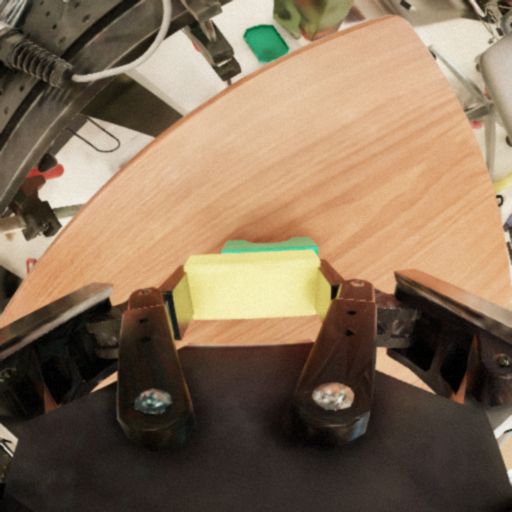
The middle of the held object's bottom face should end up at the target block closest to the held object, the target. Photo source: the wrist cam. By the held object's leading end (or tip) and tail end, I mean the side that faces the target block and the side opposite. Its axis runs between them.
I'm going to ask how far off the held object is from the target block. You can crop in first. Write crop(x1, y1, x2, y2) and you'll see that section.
crop(160, 160, 370, 370)
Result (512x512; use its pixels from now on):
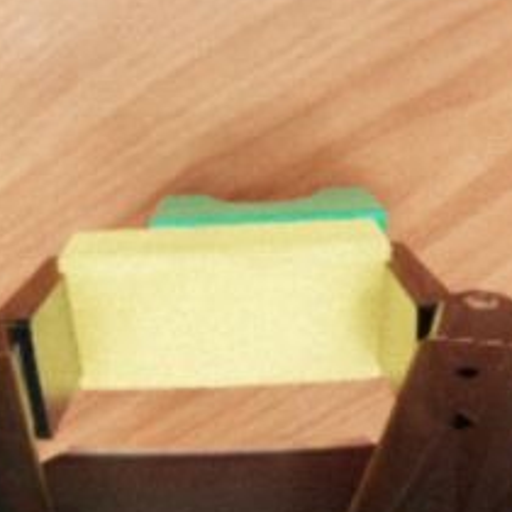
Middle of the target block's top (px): (269, 270)
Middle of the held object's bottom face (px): (226, 289)
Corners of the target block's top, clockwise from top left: (146, 220), (387, 208), (385, 316), (157, 327)
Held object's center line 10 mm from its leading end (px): (226, 312)
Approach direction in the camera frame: [0.01, -0.27, 0.96]
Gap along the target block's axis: 33.3 mm
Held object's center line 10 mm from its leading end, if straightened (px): (225, 307)
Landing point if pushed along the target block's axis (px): (229, 242)

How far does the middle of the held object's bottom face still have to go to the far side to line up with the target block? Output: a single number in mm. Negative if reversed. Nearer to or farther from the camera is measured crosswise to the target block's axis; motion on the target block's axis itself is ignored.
8.0

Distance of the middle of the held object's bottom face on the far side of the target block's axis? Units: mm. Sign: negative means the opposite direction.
-8.0

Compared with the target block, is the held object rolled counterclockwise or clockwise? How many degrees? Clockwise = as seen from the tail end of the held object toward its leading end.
Clockwise, 1°

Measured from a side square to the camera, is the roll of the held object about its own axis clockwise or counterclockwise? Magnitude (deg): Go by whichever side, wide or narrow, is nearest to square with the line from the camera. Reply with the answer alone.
Counterclockwise, 4°

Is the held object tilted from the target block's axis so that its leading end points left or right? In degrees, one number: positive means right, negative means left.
-1

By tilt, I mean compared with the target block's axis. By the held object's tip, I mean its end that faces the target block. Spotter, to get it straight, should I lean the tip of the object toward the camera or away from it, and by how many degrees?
Away from the camera, 6°

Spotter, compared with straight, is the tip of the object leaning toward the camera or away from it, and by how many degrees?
Toward the camera, 6°
